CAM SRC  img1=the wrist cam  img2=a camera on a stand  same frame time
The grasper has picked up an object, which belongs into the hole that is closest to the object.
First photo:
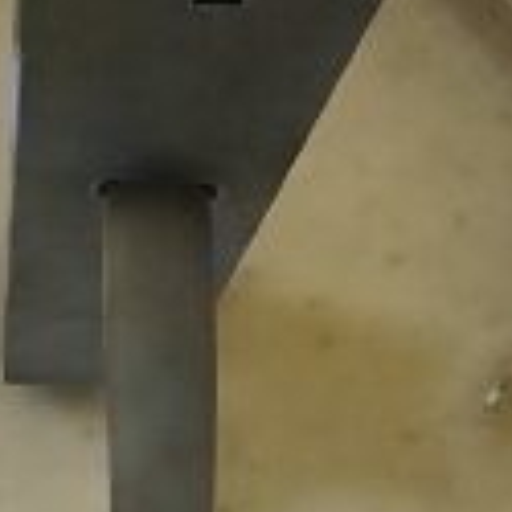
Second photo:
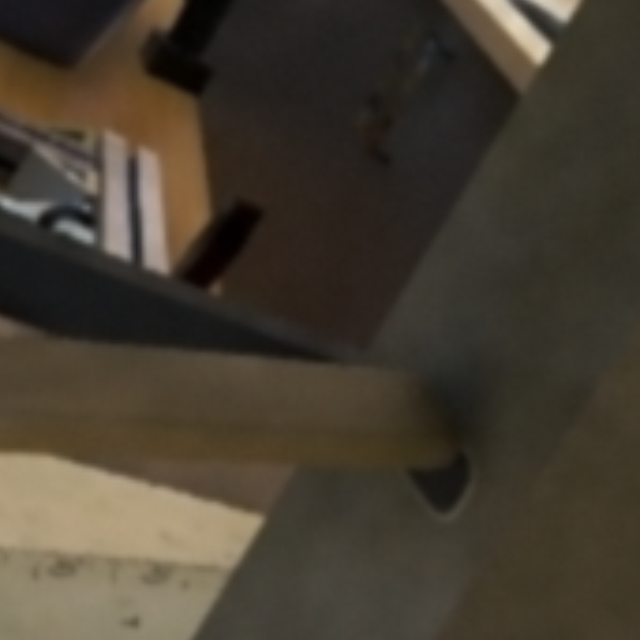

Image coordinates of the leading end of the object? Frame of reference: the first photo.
(156, 181)
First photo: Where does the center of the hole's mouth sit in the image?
(158, 191)
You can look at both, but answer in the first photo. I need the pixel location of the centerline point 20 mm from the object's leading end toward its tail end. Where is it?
(159, 328)
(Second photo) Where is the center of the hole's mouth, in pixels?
(428, 453)
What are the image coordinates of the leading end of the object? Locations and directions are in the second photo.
(441, 420)
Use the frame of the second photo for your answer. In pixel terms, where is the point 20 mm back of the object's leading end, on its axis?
(270, 409)
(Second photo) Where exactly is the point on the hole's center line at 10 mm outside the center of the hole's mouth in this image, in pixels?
(352, 435)
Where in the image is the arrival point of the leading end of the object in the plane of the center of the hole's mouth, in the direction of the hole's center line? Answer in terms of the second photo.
(443, 421)
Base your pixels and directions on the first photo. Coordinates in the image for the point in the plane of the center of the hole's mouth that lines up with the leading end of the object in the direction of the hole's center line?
(156, 179)
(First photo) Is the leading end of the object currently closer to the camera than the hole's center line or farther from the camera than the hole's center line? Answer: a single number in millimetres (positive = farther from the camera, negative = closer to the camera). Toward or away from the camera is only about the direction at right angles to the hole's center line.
-4.0
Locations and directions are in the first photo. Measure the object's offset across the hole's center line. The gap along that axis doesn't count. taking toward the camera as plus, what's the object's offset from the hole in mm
+4.0 mm
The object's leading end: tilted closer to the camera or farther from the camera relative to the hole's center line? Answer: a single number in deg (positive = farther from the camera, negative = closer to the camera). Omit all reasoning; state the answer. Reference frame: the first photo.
-9
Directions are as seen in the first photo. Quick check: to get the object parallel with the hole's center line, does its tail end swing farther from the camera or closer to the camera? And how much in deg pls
9° closer
